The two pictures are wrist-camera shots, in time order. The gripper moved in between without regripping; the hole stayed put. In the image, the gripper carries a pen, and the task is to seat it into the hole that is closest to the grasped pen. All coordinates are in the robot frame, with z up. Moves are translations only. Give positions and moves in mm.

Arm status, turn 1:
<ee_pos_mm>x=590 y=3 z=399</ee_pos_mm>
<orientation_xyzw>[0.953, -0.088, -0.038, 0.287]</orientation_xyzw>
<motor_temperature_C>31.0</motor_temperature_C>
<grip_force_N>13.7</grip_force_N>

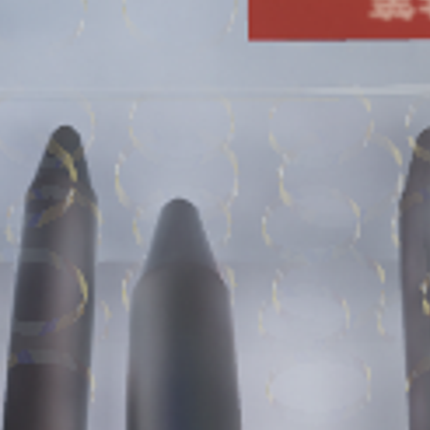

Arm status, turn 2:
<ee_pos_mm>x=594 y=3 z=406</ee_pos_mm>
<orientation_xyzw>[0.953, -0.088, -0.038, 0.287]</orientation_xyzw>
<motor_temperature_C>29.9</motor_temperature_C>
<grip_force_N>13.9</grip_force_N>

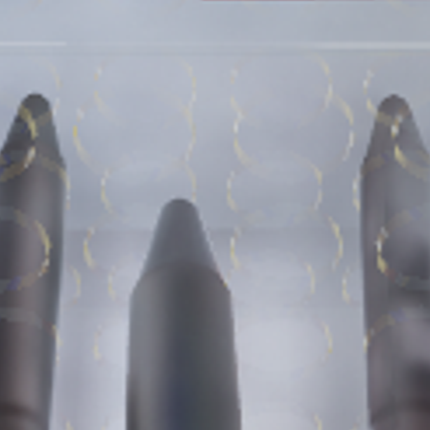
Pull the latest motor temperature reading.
29.9 C
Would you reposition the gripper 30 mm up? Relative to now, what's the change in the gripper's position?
x=0 y=0 z=30
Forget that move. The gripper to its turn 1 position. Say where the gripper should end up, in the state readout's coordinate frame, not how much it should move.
x=590 y=3 z=399
